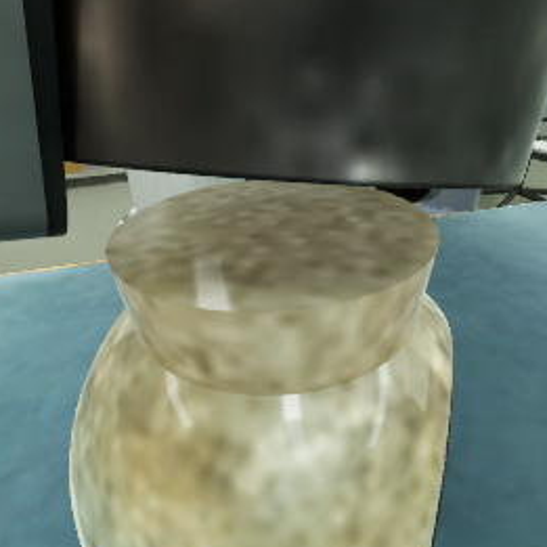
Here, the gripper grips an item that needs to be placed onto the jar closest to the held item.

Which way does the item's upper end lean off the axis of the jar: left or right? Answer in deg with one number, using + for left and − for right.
-6

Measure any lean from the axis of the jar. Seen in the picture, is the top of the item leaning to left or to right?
right

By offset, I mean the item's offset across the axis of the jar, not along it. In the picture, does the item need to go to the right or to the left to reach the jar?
It needs to go to the left.

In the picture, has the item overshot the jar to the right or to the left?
It has overshot to the right.

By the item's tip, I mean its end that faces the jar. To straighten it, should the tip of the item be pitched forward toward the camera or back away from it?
The tip should be pitched back away from the camera.
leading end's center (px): (278, 162)
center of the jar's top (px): (271, 221)
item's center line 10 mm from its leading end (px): (282, 89)
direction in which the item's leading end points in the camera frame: [-0.06, 0.92, 0.38]
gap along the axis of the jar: 10.0 mm
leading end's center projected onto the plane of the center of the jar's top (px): (280, 224)
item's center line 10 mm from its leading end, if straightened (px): (275, 88)
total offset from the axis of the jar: 2.1 mm
